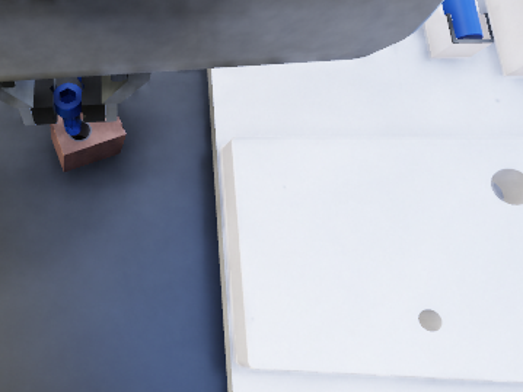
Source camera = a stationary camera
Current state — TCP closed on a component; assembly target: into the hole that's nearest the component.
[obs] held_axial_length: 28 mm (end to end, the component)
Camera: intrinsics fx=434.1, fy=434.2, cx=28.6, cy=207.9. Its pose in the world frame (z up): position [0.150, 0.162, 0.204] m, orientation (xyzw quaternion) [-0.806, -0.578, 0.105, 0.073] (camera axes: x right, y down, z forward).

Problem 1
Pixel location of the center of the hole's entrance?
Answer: (79, 130)
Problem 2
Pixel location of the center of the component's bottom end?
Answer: (73, 128)
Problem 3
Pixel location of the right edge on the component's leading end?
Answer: (82, 128)
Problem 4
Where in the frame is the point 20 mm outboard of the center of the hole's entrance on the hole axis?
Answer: (80, 111)
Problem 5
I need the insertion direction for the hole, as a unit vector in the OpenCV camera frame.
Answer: [0.08, 0.24, 0.97]
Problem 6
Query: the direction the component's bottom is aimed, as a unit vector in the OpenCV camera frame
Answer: [0.17, 0.31, 0.93]
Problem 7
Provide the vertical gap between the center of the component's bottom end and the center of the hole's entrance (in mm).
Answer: 2.3 mm
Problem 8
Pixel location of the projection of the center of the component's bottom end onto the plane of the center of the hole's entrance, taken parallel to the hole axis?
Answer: (73, 130)
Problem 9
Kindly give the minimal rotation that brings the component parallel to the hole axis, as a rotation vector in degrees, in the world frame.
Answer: [-3, 6, 0]
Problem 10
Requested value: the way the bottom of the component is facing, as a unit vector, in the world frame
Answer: [0.10, 0.05, -0.99]
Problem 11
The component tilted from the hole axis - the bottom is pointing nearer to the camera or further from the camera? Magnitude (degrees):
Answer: nearer, 4.3°
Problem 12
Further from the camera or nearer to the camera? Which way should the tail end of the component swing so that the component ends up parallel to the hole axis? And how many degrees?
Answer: nearer, 4.3°
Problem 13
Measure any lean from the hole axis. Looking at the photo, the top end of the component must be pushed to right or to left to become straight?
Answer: right
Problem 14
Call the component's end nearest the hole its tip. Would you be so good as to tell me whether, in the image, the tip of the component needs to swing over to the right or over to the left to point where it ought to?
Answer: It needs to swing 5.0° over to the left.
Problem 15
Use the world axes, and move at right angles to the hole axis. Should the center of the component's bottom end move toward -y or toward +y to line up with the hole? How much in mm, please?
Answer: +y, 2.7 mm
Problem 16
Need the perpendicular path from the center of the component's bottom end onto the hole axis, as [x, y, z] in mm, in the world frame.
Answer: [1.2, 2.7, 0.0]
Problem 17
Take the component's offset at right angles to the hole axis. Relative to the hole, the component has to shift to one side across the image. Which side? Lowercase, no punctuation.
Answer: right
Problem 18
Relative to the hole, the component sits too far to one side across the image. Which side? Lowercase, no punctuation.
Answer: left
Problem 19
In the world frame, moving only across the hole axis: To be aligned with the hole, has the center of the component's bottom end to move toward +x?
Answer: yes
